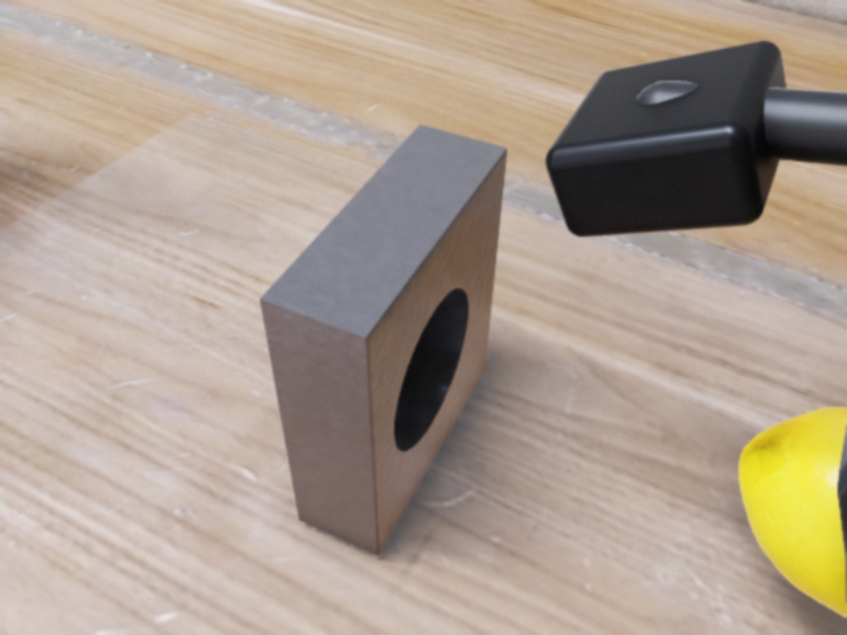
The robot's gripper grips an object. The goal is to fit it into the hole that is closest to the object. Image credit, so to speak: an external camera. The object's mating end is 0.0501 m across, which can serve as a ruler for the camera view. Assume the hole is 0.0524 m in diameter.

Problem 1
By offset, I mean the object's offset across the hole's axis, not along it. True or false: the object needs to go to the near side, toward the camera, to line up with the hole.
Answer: True
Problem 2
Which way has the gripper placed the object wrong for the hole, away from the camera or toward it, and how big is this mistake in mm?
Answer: Away from the camera, 11 mm.
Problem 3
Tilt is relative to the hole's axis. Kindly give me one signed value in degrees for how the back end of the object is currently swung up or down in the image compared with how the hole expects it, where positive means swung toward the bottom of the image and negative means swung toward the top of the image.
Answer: +7°
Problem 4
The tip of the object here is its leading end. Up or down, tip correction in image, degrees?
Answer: Down 7°
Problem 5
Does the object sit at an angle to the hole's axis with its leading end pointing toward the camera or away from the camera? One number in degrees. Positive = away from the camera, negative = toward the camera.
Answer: -8
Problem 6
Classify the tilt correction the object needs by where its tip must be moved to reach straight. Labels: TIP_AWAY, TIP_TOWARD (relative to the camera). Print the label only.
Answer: TIP_AWAY
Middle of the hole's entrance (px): (433, 370)
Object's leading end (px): (743, 451)
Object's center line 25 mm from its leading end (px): (828, 493)
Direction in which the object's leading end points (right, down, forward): [-0.88, -0.45, 0.17]
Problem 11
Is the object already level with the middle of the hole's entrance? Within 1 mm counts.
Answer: No
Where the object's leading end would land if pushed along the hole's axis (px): (452, 346)
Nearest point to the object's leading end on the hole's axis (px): (736, 482)
